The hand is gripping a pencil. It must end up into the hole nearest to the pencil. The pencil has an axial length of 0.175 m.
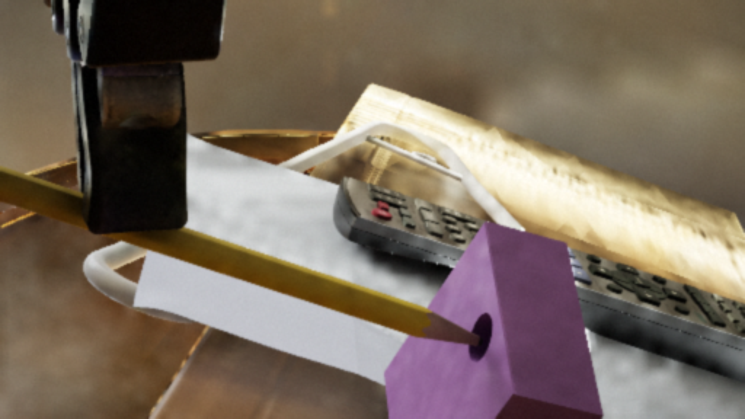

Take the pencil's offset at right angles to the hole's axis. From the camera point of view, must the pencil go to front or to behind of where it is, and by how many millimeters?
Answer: To behind, 5.2 mm
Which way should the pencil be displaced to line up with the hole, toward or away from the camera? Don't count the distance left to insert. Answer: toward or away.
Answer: away
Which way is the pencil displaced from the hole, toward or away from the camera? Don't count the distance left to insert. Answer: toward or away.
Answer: toward
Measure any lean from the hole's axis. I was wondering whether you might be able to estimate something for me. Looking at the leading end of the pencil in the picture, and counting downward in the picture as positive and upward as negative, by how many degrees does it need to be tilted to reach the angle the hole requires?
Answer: -3.8°
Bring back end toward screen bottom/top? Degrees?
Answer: Toward screen bottom, 3.8°
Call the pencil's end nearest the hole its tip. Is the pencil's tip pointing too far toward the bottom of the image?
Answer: Yes
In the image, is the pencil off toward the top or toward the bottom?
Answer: Bottom
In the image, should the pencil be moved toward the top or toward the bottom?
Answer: Top
